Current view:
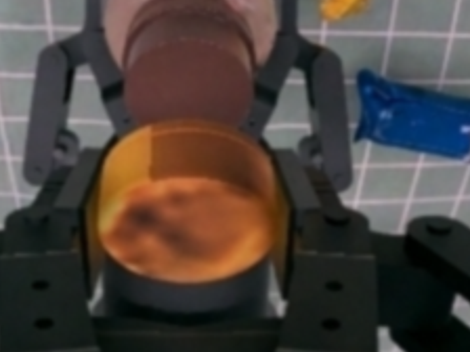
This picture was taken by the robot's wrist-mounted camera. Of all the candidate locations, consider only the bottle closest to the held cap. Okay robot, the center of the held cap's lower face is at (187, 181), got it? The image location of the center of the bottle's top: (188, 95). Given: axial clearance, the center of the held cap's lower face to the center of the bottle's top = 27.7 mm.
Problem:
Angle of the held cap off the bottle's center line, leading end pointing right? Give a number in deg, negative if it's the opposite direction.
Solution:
-1

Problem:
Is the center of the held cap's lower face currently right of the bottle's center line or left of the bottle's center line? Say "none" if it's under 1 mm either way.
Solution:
none

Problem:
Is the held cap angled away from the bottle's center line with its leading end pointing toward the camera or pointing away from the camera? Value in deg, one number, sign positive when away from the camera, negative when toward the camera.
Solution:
-7

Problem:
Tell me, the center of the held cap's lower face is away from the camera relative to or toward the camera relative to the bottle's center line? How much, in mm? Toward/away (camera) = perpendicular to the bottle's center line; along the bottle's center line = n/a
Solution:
away, 5.7 mm

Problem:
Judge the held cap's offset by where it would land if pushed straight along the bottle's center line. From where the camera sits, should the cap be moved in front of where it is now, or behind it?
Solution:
in front

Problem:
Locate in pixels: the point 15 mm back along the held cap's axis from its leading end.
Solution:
(188, 232)

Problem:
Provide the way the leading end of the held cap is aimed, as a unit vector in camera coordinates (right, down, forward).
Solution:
[-0.01, -0.56, 0.83]

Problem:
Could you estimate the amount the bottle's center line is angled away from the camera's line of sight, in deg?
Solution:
33°

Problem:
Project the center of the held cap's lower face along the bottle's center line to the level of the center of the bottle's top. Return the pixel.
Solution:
(188, 113)
